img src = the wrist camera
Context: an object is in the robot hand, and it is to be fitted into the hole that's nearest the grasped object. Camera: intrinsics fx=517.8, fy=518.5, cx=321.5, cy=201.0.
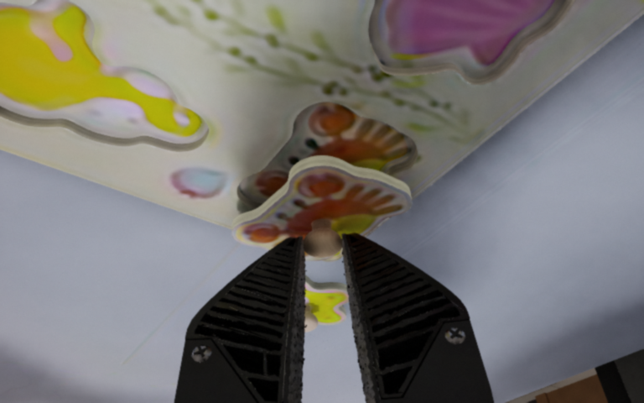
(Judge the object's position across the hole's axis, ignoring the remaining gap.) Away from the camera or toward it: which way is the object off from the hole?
away

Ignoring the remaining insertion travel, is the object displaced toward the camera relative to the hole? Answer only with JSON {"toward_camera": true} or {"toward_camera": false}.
{"toward_camera": false}

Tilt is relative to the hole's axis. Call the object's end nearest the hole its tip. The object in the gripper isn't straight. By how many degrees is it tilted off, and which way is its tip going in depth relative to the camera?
8°, tip toward the camera

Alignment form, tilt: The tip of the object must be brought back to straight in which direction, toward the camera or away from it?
The tip must be brought back 8° away from the camera.

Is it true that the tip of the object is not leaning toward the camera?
No

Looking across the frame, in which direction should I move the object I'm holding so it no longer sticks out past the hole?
To the right.
